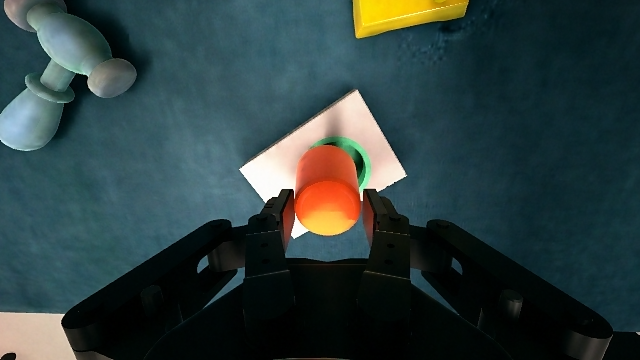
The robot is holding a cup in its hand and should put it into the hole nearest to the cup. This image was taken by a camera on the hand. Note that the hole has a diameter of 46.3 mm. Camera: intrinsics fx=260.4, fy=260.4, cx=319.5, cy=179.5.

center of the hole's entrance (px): (335, 171)
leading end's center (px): (326, 173)
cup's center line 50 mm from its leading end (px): (325, 207)
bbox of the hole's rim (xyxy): [306, 142, 365, 198]
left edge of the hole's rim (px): (306, 171)
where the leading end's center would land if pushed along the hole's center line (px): (326, 171)

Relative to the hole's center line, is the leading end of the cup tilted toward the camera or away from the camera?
toward
